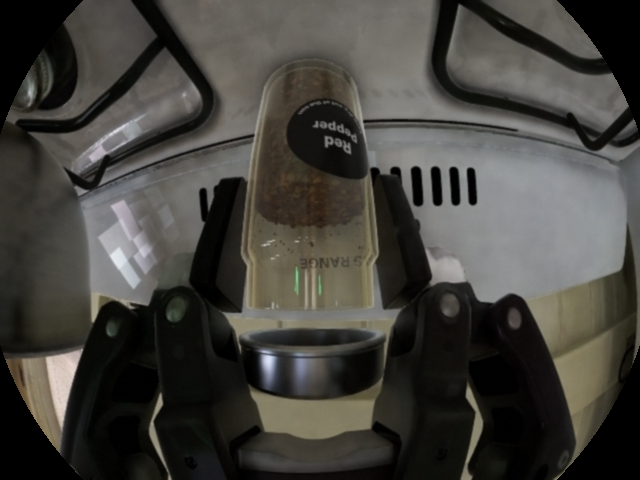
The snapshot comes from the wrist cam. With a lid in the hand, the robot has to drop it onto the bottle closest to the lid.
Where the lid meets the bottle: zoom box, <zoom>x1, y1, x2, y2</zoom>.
<zoom>170, 210, 390, 430</zoom>
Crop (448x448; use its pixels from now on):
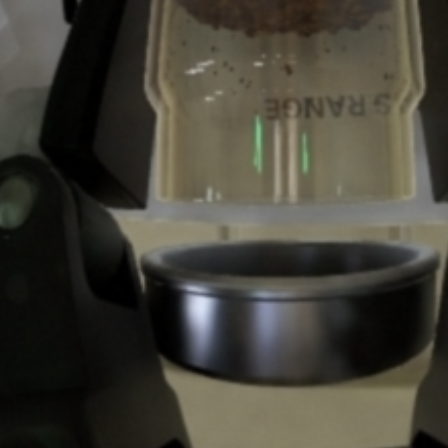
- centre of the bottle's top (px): (285, 200)
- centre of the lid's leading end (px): (289, 253)
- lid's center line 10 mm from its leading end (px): (291, 314)
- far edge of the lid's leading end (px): (289, 239)
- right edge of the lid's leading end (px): (433, 245)
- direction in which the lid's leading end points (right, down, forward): [-0.02, -0.96, 0.27]
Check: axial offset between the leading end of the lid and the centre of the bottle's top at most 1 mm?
no
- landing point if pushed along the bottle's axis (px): (289, 200)
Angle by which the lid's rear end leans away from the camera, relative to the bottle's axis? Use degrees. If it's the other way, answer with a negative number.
-1
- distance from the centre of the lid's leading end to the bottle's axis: 2 mm
